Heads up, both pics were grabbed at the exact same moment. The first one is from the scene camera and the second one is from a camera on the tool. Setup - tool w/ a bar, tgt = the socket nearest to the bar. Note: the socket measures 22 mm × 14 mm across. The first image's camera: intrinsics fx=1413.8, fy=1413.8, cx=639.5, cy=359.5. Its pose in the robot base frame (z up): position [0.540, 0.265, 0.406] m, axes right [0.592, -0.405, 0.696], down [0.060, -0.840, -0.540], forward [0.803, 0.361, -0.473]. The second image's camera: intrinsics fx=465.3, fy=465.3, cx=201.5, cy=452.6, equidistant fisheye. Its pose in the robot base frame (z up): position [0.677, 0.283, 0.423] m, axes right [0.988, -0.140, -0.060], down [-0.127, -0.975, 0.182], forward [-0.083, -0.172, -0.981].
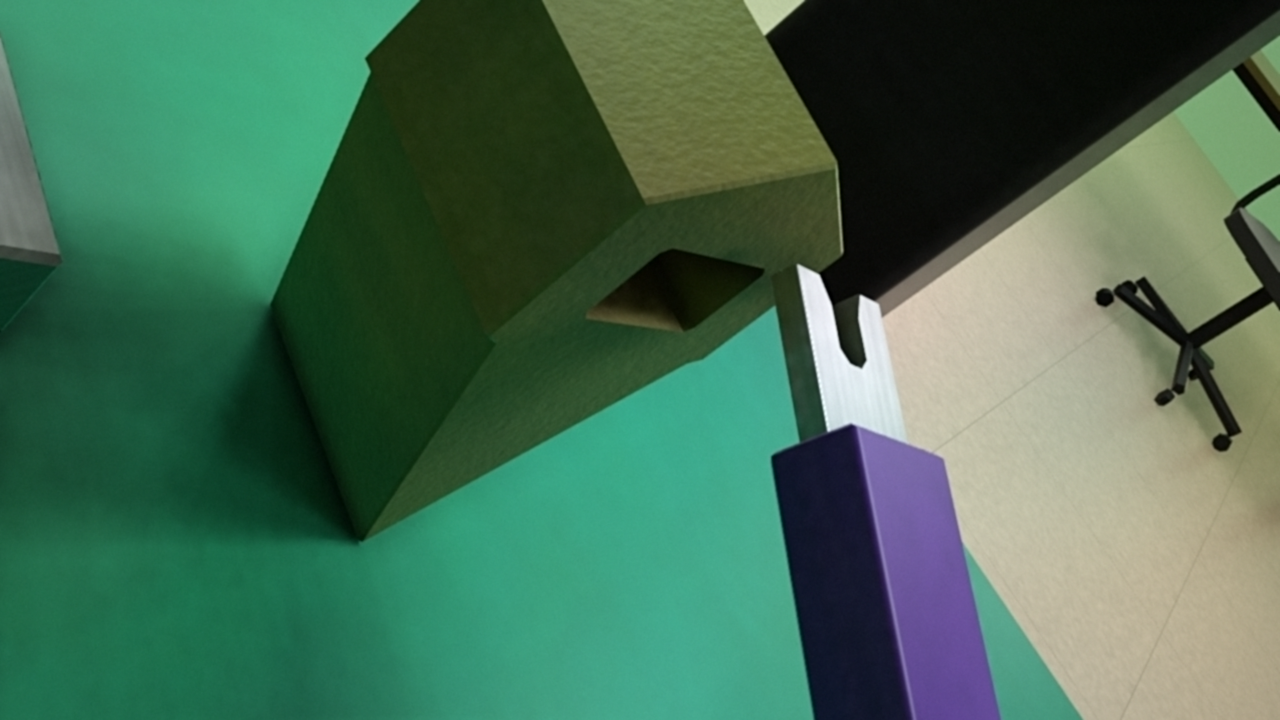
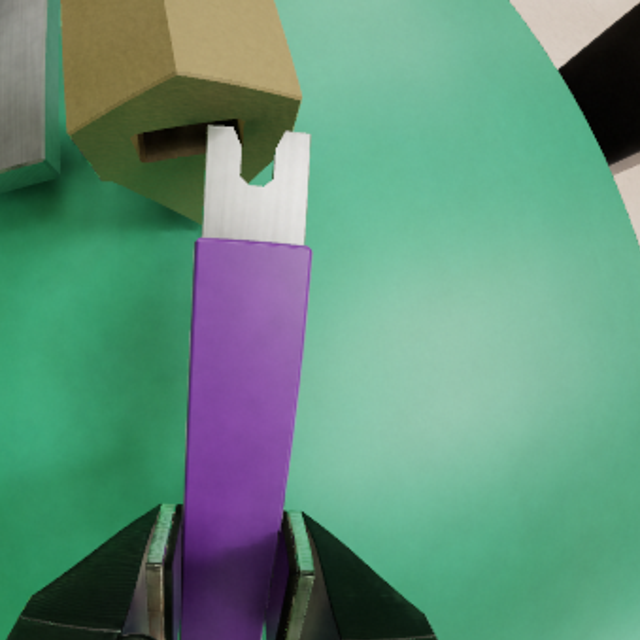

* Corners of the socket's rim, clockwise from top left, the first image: x=579, y=317, x=666, y=246, x=770, y=269, x=688, y=332
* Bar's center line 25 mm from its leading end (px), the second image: x=251, y=263
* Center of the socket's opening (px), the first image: x=678, y=293
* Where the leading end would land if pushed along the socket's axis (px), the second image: x=253, y=105
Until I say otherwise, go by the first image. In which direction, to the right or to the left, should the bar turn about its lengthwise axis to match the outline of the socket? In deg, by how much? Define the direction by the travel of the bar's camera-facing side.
Right, 1°
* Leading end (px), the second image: x=258, y=131
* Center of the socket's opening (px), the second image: x=189, y=141
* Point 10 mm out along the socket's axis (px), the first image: x=714, y=364
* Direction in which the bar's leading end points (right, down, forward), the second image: [0.05, -0.92, -0.39]
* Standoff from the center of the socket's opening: 6 mm
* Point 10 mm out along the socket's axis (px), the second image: x=196, y=183
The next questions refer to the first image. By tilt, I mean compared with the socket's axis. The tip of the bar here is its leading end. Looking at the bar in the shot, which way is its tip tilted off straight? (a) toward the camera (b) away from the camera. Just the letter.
b
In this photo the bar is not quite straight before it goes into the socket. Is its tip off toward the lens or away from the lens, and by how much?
Away from the lens, 5°
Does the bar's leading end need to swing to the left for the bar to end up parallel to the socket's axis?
Yes
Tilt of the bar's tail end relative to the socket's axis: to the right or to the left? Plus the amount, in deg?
Left, 16°
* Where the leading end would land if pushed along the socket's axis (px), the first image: x=804, y=249
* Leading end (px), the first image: x=825, y=289
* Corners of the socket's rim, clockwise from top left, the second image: x=129, y=135, x=244, y=117, x=242, y=149, x=141, y=164
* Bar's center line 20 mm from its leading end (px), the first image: x=855, y=444
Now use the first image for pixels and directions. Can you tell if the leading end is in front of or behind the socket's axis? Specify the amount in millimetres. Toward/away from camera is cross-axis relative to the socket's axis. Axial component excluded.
Behind, 7 mm
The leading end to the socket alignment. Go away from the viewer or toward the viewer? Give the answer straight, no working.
Toward
